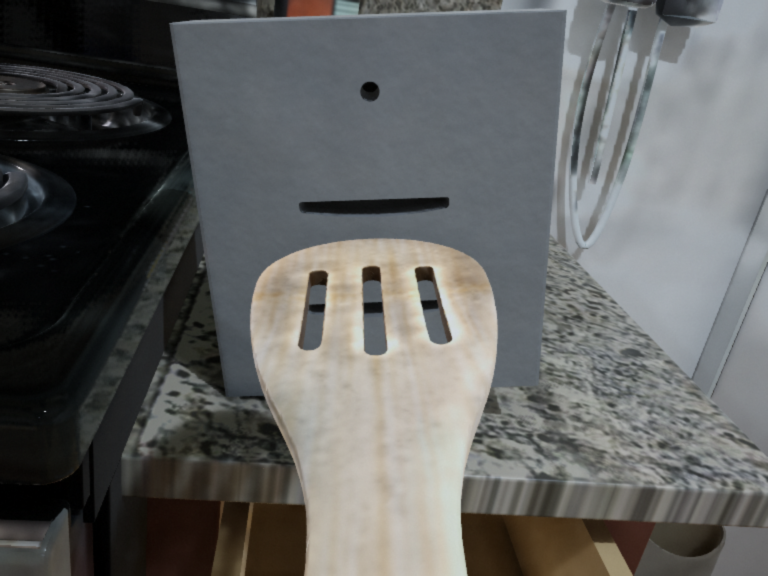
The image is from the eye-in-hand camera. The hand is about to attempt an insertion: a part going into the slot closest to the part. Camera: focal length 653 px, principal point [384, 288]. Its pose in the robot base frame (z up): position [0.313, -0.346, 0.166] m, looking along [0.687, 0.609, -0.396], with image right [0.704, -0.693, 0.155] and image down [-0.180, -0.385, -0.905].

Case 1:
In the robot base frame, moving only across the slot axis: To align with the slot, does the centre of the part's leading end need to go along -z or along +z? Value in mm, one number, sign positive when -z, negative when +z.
6.2

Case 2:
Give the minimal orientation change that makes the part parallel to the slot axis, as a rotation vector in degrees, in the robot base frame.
[1, -1, -1]
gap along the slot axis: 57.6 mm
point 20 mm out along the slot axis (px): [374, 224]
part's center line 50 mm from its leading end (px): [373, 313]
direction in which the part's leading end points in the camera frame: [-0.03, -0.38, 0.92]
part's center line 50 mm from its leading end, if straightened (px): [370, 318]
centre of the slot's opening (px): [374, 208]

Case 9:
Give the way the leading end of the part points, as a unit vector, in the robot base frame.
[0.68, 0.73, -0.03]

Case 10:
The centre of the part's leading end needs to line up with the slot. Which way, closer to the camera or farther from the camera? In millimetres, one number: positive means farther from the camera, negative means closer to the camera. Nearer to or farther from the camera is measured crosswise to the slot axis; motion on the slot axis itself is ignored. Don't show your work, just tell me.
6.5

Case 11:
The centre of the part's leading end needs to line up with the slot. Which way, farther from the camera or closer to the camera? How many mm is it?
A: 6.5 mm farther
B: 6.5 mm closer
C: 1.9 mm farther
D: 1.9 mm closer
A

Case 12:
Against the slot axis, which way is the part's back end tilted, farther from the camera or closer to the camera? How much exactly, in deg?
closer, 1 degree
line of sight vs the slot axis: 17 degrees
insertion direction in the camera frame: [-0.02, -0.40, 0.91]

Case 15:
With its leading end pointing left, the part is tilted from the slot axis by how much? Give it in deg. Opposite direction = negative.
1
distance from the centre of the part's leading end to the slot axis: 6.7 mm
